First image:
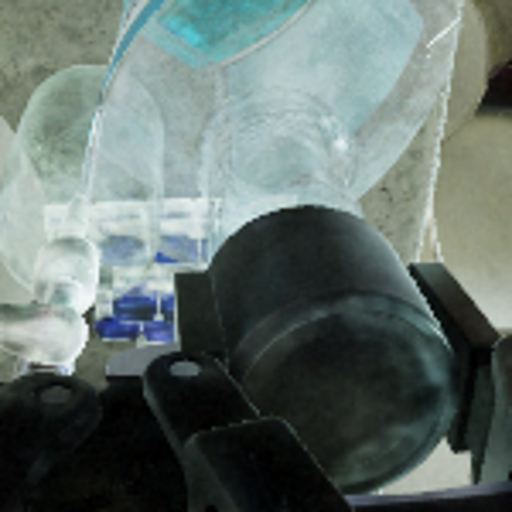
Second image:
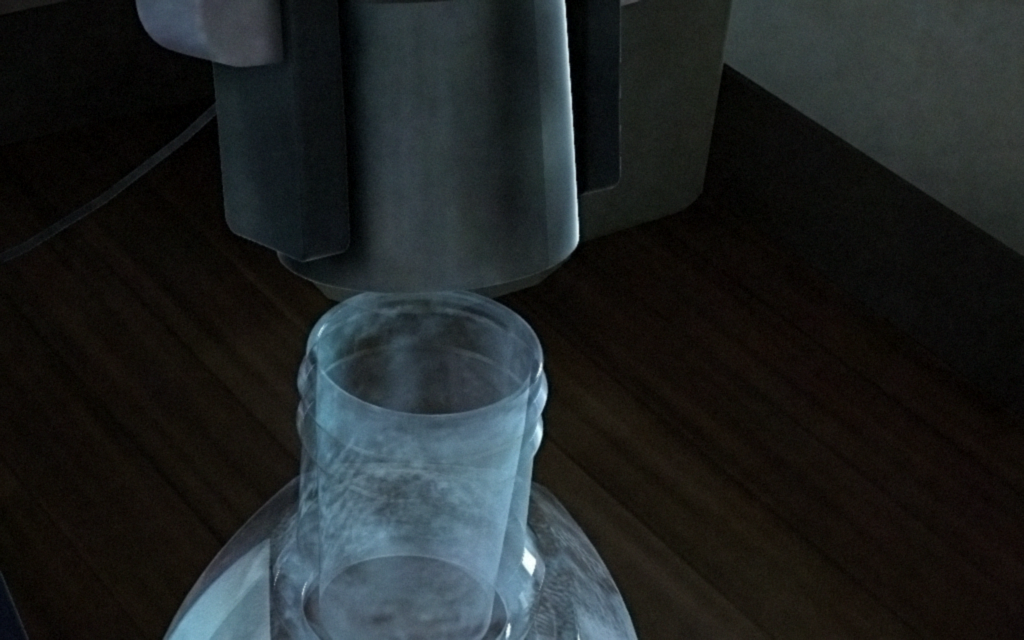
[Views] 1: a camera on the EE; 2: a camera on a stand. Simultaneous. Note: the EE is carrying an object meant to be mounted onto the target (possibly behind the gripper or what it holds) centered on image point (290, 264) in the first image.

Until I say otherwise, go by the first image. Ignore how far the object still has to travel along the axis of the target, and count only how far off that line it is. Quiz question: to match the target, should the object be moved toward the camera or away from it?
Away from it
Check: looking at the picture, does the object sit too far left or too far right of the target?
Too far right
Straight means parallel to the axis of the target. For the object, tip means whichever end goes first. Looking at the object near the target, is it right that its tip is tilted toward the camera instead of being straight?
No
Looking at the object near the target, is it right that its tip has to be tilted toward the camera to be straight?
Yes
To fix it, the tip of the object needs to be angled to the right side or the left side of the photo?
It needs to be angled to the right side.
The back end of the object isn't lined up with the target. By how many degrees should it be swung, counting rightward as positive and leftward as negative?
-6°
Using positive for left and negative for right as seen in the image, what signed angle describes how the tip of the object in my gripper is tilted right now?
6°
